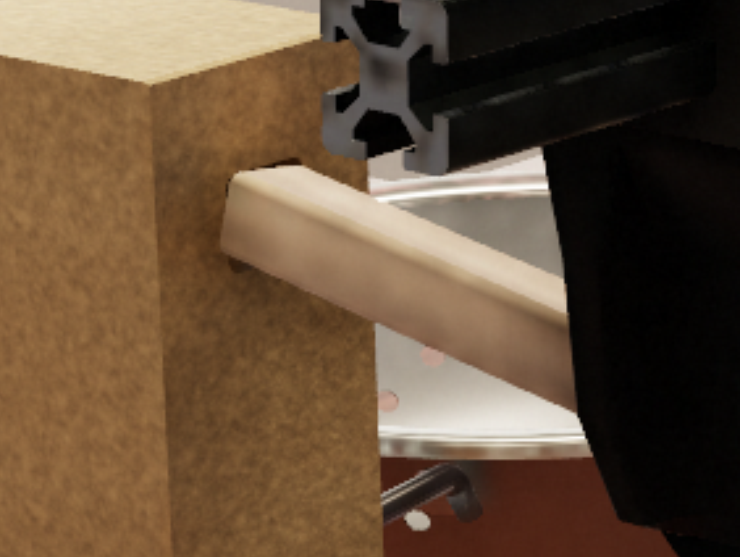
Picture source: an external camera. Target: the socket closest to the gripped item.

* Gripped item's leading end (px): (255, 206)
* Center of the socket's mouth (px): (266, 215)
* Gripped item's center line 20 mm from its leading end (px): (451, 290)
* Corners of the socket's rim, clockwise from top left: (224, 177), (303, 154), (307, 251), (229, 276)
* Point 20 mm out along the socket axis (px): (465, 257)
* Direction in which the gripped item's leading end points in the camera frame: [-0.67, -0.29, 0.69]
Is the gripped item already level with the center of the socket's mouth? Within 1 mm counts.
Yes
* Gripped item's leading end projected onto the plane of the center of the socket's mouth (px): (247, 204)
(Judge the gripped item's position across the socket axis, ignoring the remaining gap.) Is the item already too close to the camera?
Yes
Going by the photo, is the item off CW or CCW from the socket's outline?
It's off 7° CW.
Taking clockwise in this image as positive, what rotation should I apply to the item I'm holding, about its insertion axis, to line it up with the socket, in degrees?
-7°
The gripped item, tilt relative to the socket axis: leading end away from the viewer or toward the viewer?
Toward
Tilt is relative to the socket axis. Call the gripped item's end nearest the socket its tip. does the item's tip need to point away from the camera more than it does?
yes
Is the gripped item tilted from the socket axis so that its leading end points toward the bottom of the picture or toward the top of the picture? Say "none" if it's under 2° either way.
Up
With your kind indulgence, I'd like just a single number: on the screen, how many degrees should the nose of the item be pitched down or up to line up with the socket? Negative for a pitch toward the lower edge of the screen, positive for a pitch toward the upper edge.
-9°
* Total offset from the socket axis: 2.3 mm
